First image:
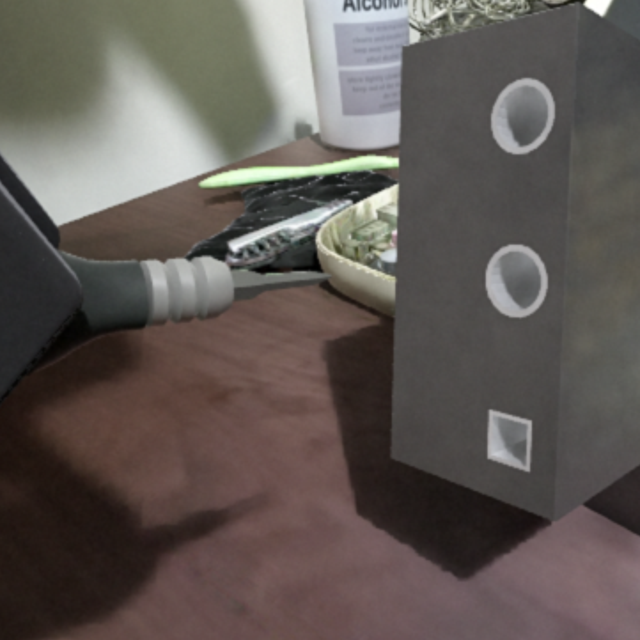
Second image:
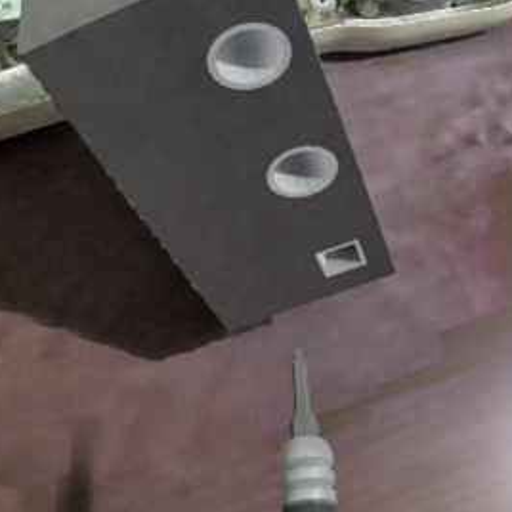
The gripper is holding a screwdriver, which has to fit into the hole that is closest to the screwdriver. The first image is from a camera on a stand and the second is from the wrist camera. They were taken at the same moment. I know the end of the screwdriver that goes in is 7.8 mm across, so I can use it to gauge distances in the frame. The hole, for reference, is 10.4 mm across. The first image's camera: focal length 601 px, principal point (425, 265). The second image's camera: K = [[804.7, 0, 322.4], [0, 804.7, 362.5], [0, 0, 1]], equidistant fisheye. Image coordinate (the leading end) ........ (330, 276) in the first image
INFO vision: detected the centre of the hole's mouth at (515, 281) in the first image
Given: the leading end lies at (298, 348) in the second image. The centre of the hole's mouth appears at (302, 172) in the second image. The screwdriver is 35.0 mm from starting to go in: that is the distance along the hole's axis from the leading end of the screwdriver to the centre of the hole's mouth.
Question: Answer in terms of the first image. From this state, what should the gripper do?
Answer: Tilt the screwdriver's tail end 2 degrees toward the top of the picture and 10 degrees nearer to the camera, pivoting on its leading end. Move the screwdriver 3 mm toward the bottom of the picture and 8 mm nearer to the camera. Then slide it straight in.
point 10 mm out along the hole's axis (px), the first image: (481, 283)
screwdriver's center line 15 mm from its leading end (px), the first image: (224, 286)
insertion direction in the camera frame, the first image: [0.66, -0.03, 0.75]
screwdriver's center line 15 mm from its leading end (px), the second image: (304, 443)
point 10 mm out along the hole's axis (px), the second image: (314, 214)
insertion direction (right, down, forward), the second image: [-0.22, -0.84, 0.49]
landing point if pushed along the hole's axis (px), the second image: (257, 182)
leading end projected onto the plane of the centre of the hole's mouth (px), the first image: (479, 268)

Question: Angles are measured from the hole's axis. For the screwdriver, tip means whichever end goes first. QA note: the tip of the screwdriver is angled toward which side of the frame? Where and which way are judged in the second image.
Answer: Right

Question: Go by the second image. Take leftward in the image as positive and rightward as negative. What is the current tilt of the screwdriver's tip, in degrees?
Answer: -9°
